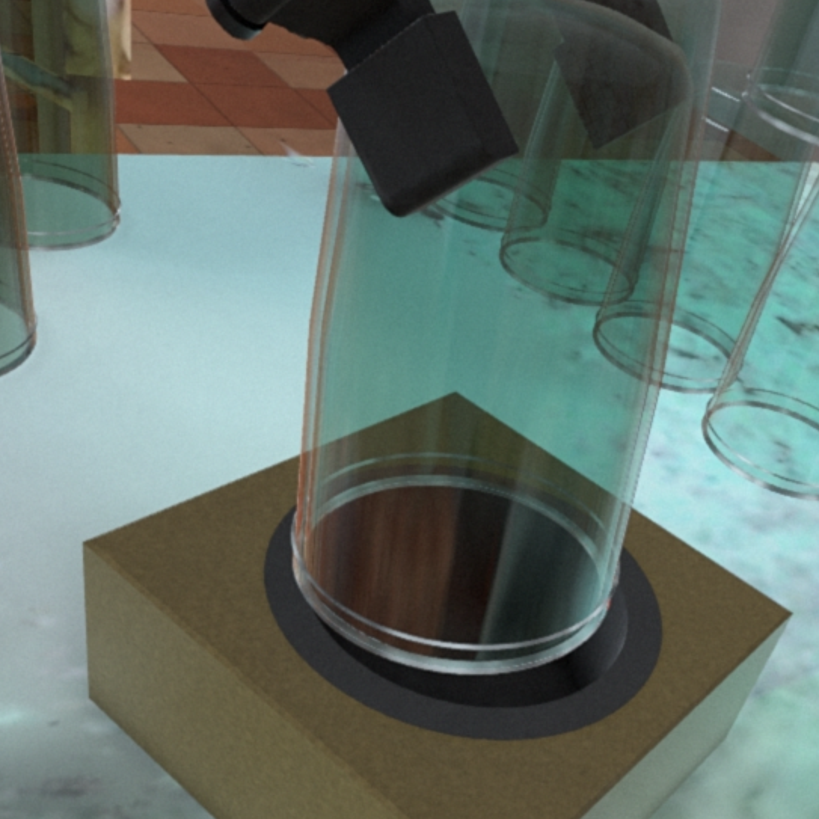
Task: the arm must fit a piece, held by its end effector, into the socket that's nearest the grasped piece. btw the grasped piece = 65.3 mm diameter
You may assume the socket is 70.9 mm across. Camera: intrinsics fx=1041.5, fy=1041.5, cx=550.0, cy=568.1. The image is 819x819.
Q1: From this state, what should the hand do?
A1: Swing the piece's top 4.4 degrees right and 2.8 degrees closer to the camera, pivoting on its leading end. Move the piece 4.0 mm right and 8.7 mm farther from the camera. Then slide it straight in.
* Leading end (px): [455, 567]
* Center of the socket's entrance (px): [470, 583]
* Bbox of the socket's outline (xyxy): [303, 484, 627, 707]
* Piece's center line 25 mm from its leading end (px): [471, 463]
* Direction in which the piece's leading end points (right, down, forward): [-0.18, 0.79, 0.58]
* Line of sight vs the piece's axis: 53.4 degrees
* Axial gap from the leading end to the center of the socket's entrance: 10.6 mm
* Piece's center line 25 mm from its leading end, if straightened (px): [480, 468]
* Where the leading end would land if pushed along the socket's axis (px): [445, 605]
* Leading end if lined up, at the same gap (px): [480, 546]
